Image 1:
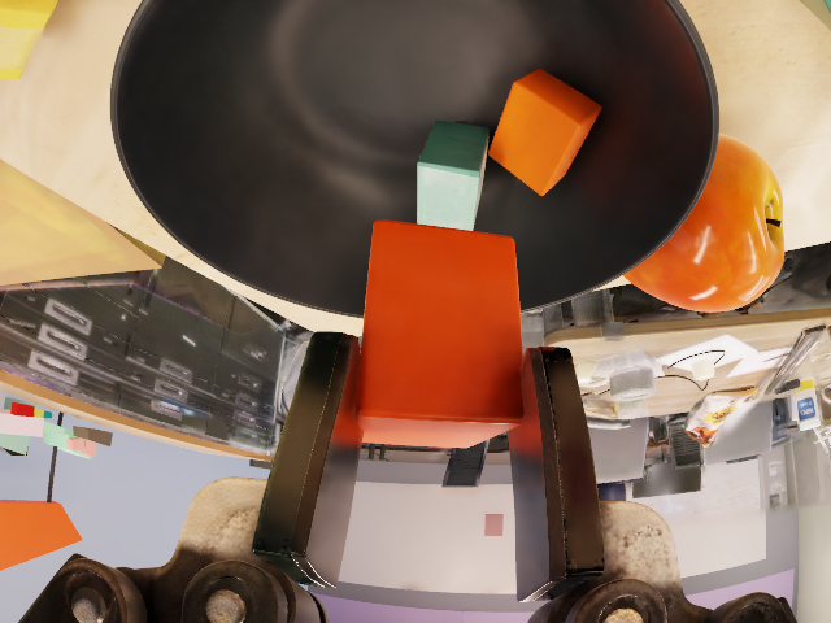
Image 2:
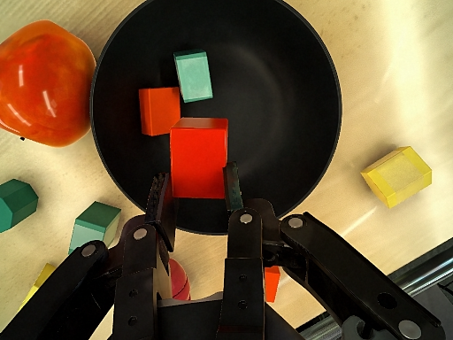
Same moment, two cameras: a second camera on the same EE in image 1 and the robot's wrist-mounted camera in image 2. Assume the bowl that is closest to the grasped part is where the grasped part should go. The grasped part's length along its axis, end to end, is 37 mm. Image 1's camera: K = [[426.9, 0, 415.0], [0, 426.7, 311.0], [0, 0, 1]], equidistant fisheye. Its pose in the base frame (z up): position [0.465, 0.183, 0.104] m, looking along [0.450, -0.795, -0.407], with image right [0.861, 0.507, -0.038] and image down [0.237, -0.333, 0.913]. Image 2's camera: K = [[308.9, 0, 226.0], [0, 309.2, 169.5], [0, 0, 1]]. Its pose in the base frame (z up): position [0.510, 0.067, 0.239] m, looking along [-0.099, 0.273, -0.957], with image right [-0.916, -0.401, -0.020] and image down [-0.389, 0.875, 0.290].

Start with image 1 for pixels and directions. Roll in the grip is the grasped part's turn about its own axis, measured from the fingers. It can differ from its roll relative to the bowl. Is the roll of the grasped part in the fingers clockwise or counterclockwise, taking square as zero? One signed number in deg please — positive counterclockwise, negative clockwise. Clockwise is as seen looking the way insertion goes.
-10
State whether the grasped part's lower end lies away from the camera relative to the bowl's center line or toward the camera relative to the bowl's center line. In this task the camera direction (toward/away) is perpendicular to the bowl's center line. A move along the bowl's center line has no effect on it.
toward
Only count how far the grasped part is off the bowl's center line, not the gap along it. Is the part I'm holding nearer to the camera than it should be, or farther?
It's nearer than it should be.
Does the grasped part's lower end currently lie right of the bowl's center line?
yes
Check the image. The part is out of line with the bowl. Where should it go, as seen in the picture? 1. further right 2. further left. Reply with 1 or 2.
2
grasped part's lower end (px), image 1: [430, 271]
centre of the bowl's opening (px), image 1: [408, 205]
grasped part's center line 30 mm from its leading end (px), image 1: [425, 403]
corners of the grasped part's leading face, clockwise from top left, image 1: [374, 216], [515, 234], [469, 310], [366, 300]
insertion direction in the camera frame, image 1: [0.04, -0.91, 0.41]
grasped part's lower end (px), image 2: [204, 147]
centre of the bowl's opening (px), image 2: [215, 122]
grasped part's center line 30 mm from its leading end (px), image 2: [199, 161]
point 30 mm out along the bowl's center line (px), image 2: [212, 130]
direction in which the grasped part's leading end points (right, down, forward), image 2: [0.01, -0.30, 0.95]
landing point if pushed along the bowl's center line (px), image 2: [207, 139]
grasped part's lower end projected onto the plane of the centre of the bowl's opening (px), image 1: [432, 181]
